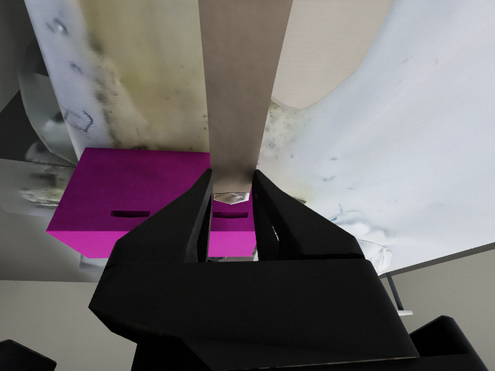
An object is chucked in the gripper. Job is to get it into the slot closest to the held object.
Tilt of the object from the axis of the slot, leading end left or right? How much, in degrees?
Right, 0.9°

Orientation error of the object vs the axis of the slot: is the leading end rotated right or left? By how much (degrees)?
Right, 0.9°

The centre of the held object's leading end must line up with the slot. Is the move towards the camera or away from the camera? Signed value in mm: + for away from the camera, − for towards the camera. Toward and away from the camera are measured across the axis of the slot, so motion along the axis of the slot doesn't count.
-3

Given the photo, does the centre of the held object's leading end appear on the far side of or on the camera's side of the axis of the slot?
Far side

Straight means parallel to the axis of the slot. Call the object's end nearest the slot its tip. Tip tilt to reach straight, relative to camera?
3.1° toward the camera.

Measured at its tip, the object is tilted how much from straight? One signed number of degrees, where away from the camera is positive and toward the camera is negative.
+3.1°
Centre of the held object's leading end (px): [231, 203]
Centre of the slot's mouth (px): [230, 215]
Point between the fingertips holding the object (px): [232, 177]
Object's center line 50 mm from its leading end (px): [234, 161]
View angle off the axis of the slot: 26.4°
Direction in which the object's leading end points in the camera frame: [-0.09, 0.51, 0.86]
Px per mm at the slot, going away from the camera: 1.2
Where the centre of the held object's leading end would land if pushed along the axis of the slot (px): [230, 212]
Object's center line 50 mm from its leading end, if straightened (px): [235, 158]
